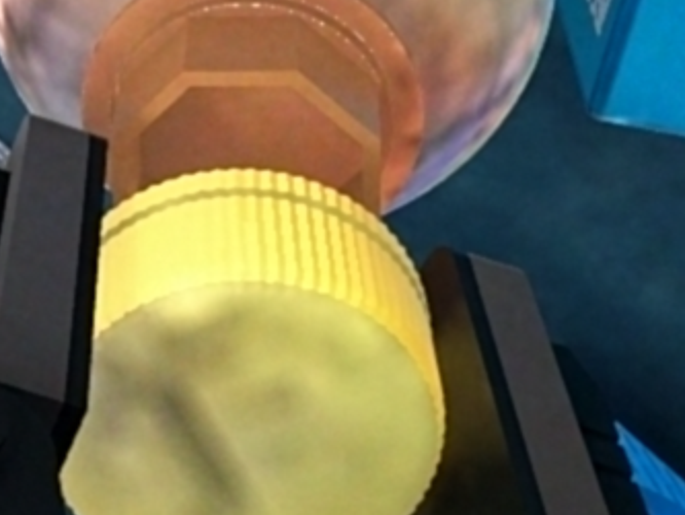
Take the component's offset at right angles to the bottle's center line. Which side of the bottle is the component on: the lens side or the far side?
the far side

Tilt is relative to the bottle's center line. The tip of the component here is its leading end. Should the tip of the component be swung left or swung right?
It should be swung right.

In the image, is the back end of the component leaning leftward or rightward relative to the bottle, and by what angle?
Rightward, 5°

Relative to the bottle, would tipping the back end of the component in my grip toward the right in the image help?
No
